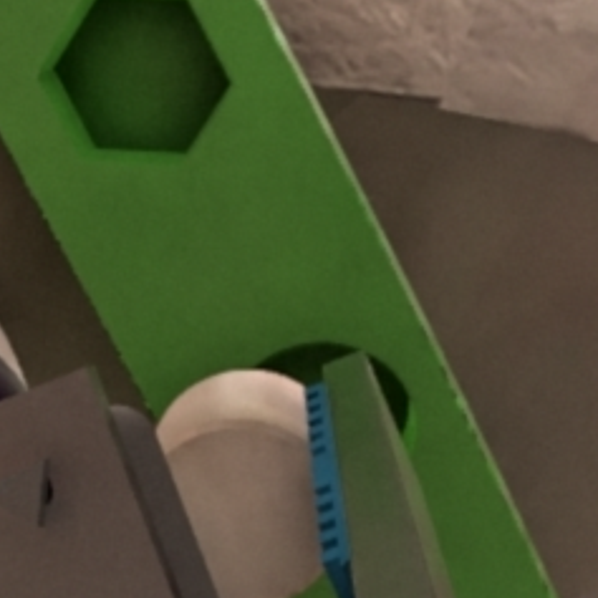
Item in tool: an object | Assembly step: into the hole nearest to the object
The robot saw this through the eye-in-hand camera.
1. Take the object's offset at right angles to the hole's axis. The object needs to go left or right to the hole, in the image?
Right
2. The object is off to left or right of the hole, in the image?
Left
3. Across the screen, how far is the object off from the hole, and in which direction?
11 mm to the left
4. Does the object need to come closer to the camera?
No.
